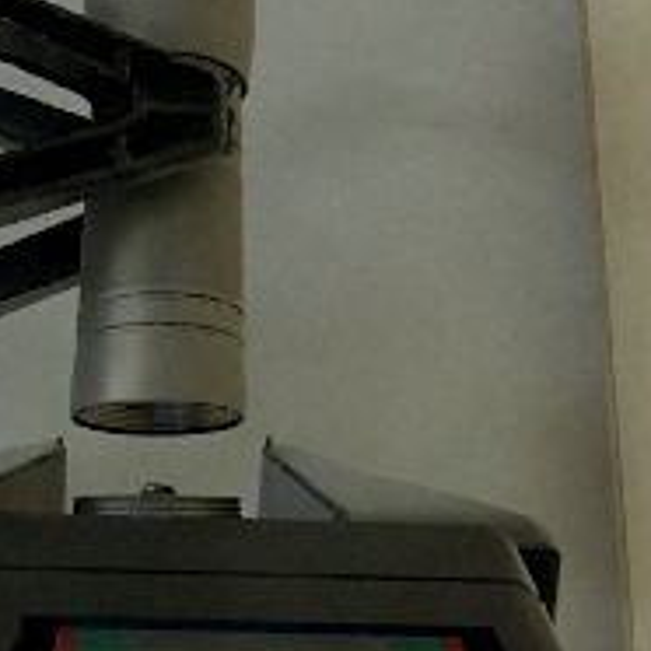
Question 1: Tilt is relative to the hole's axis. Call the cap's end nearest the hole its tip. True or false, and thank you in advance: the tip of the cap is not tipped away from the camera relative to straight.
True

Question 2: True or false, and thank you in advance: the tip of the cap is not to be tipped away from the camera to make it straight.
False
